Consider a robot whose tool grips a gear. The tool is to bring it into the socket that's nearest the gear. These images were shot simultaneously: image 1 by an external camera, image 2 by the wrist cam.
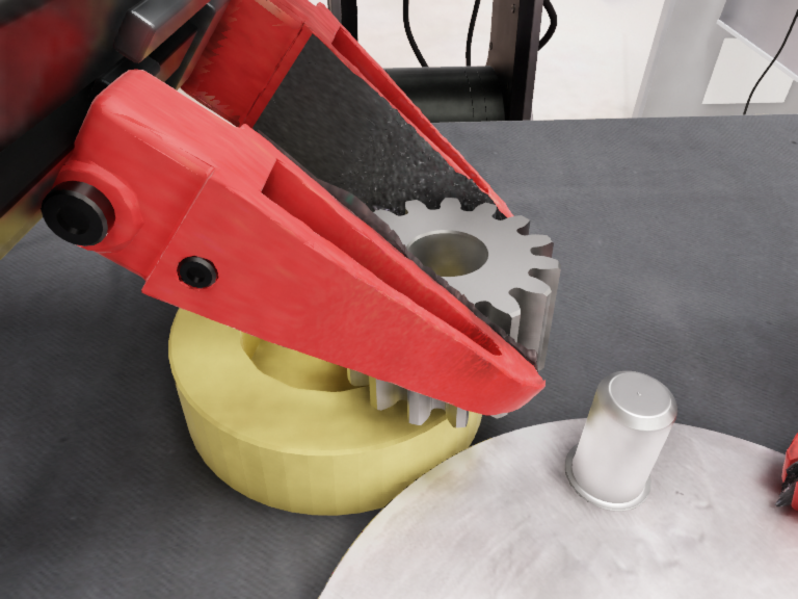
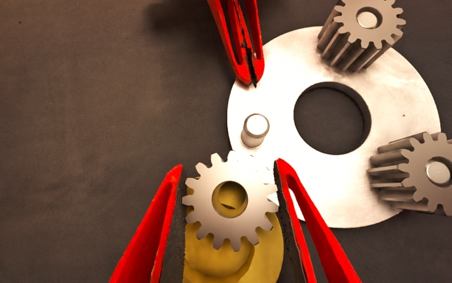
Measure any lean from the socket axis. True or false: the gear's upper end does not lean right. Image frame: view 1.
true

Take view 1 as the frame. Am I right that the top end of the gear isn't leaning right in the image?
Yes

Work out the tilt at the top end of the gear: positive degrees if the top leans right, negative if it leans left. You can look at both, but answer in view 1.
-2°

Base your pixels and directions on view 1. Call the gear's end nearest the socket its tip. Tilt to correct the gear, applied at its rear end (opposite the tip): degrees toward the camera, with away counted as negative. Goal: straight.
3°

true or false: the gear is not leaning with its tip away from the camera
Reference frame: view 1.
true

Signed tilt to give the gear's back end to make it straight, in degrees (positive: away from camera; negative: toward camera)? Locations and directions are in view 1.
-3°

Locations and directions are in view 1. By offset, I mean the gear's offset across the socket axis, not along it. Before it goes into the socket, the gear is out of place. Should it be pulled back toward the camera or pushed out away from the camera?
Pushed out

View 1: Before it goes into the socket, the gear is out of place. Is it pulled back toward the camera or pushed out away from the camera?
Pulled back

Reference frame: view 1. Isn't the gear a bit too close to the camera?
Yes

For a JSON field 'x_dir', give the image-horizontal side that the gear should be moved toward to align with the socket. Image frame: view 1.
left
